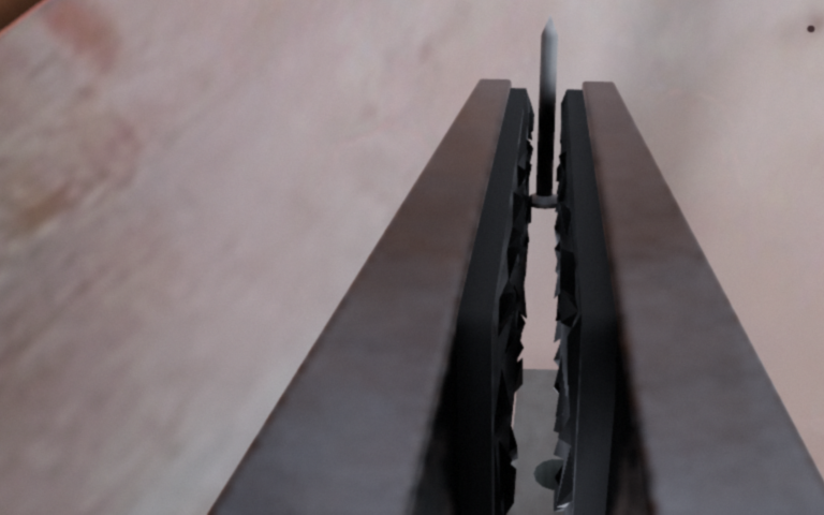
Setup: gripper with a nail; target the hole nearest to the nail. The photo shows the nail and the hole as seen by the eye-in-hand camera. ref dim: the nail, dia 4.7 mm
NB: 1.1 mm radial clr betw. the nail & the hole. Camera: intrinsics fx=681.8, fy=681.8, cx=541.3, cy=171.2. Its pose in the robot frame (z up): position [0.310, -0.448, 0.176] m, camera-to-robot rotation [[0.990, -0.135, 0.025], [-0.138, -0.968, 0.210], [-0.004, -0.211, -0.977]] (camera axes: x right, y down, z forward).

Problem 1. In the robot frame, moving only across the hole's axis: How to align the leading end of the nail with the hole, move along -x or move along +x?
+x
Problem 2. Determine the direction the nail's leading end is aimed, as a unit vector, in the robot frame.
[-0.16, -0.89, -0.43]
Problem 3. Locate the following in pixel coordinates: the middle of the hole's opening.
[557, 474]
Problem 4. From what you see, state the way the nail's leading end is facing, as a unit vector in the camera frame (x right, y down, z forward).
[-0.03, 0.97, 0.23]
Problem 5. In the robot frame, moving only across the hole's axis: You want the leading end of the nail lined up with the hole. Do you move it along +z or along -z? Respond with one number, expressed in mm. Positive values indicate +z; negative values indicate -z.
-1.3
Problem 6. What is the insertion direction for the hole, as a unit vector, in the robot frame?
[-0.14, -0.89, -0.43]
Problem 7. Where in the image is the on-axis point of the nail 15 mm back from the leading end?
[547, 88]
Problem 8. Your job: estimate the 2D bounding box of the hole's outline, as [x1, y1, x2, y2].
[533, 459, 580, 490]
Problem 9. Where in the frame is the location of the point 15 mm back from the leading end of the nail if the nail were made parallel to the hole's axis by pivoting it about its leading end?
[545, 88]
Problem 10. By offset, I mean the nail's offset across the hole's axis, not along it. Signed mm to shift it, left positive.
-2.7 mm
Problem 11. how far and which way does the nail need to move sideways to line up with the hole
2.7 mm right
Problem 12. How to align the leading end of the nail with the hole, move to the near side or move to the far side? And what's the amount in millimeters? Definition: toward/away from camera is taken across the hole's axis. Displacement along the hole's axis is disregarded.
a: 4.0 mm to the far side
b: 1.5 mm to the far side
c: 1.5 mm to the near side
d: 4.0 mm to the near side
b
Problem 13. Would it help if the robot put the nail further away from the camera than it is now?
Yes
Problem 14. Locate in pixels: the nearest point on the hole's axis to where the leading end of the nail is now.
[564, 201]
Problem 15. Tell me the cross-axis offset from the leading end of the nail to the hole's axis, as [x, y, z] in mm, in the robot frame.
[2.7, 0.2, -1.3]
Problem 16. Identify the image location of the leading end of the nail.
[543, 204]
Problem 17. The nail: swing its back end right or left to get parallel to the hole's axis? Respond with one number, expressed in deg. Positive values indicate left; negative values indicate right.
1
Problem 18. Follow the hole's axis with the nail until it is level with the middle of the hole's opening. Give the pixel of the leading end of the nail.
[538, 480]
